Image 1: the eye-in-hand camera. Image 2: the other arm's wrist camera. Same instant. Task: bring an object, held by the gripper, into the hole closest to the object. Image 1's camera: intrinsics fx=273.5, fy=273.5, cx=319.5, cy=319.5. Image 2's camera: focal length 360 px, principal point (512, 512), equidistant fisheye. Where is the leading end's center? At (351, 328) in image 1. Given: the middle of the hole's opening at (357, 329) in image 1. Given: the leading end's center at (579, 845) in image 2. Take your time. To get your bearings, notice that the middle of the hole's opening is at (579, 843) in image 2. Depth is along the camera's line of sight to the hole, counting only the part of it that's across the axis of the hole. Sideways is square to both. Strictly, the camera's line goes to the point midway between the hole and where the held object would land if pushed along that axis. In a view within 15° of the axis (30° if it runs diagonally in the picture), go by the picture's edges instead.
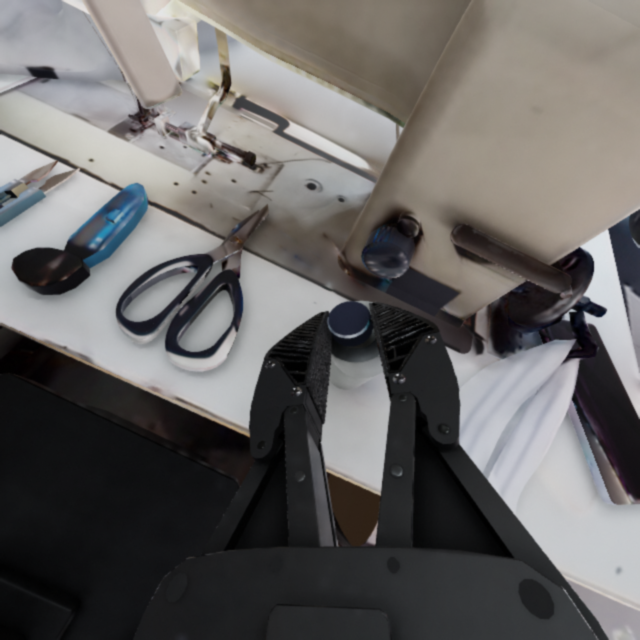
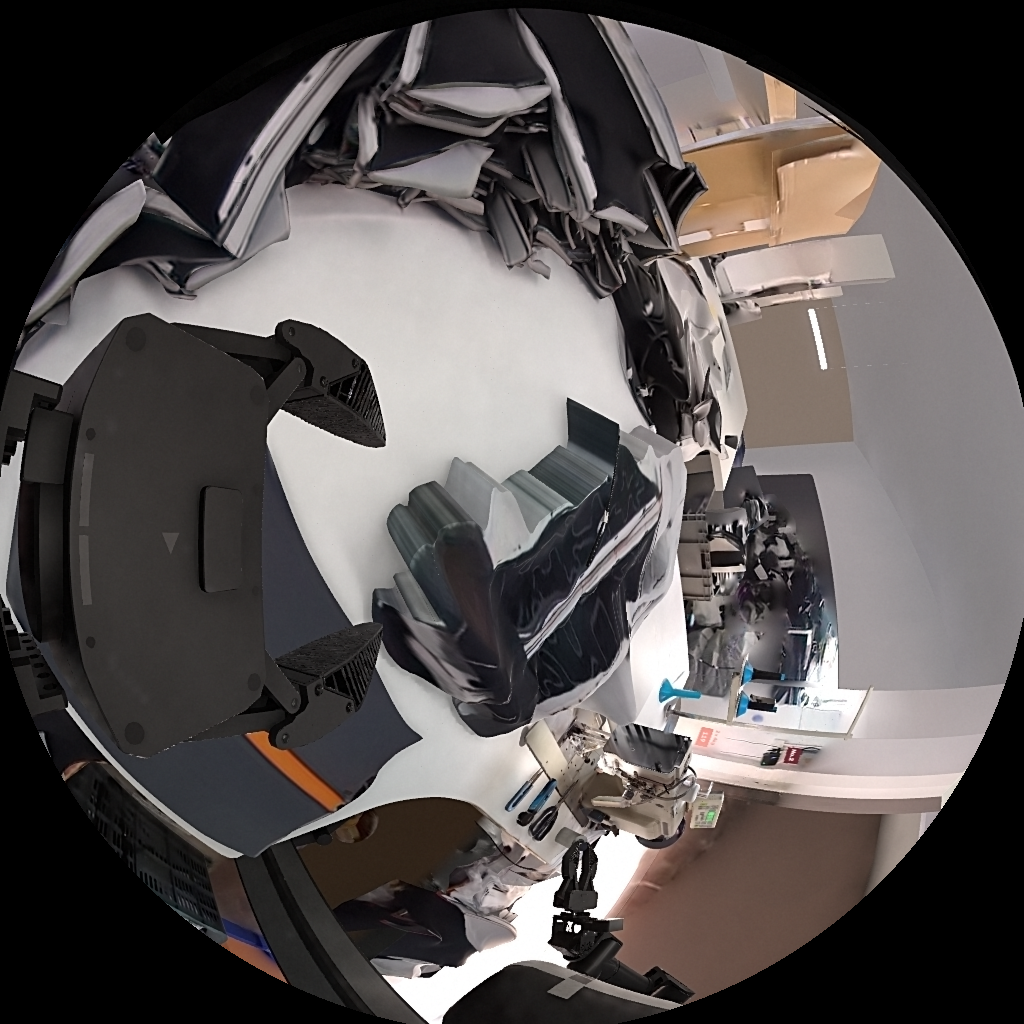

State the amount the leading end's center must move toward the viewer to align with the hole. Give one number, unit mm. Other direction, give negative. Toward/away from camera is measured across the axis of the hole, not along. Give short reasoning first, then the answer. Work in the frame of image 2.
Image 2: leading end at (579, 845), hole at (579, 843)
Image 1: leading end at (351, 328), hole at (357, 329)
Let g be the gap along the axis, d the offset away from image 2's camera, and s the offset downward in image 2
s ≈ 3.3 mm
In image 2 it looks 2.8 mm out along the axis: 0.68 g + 0.73 d = 2.8
In image 1 it looks 1.4 mm out along the axis: 0.52 g - 0.35 d - 0.78 s = 1.4
Solving: g = 6.3 mm, d = -2.0 mm
Answer: -2.0
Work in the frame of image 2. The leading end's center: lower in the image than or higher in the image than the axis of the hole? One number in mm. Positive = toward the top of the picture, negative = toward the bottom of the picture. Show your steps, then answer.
Leading end at (579, 845), hole at (579, 843)
Gap along the axis ≈ 6.3 mm
Pushed straight in, it lands at (578, 844)
Its miss has a component of 1.3 px toward the bottom of the picture
Scale that way ≈ 0.41 px/mm
Offset = 1.3 / 0.41 = 3.2 mm
Answer: -3.2
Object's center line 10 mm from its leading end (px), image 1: (349, 320)
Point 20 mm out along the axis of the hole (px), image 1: (352, 312)
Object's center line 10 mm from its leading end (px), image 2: (582, 846)
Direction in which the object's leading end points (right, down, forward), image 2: [-0.44, 0.41, 0.80]
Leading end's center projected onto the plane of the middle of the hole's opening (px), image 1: (353, 333)
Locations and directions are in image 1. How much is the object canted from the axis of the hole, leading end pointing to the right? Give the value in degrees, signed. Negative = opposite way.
0
